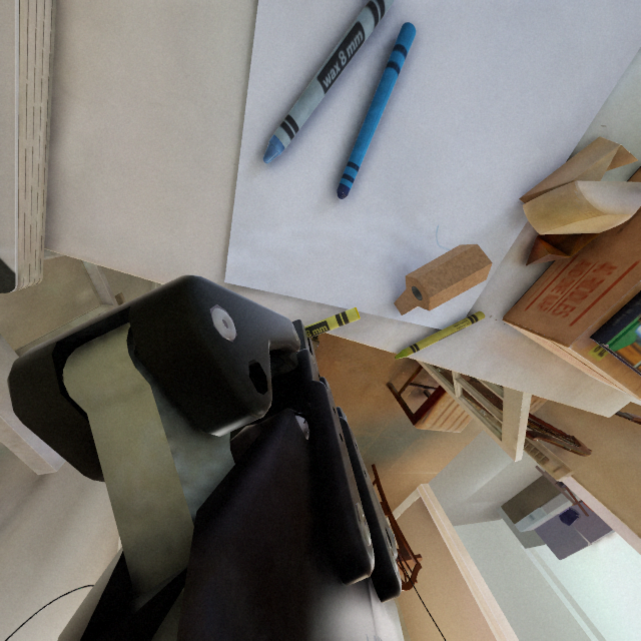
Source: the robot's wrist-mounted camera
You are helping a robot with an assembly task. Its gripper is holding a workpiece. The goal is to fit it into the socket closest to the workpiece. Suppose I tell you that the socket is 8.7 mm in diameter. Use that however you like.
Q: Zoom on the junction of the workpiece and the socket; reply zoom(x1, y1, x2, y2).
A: zoom(280, 220, 440, 380)
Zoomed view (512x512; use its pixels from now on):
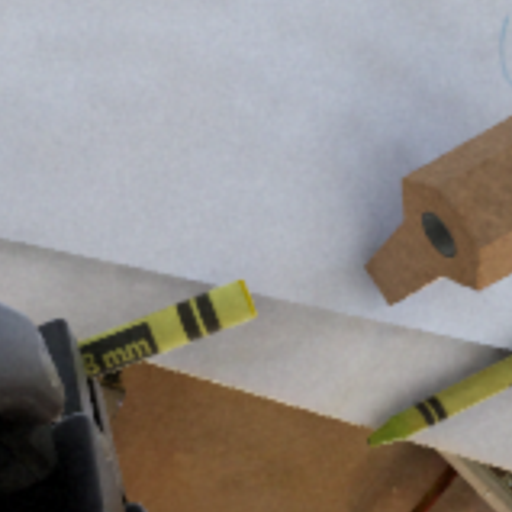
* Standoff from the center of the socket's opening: 36.2 mm
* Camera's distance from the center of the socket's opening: 13.7 cm
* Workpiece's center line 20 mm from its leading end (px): (153, 334)
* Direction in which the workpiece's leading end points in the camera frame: [0.92, -0.36, -0.15]

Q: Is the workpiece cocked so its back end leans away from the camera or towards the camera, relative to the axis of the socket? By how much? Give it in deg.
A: 4.6° away
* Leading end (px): (250, 297)

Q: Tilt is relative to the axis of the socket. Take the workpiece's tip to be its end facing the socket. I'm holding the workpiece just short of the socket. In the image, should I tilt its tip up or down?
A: Up
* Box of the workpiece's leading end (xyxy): [242, 277, 257, 317]

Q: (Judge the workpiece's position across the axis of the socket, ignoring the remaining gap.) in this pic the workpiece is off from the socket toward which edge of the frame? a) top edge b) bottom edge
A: a
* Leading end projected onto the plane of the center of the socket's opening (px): (419, 201)
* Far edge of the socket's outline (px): (429, 238)
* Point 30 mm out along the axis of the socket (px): (297, 313)
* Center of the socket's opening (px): (438, 234)
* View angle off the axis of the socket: 68.1°
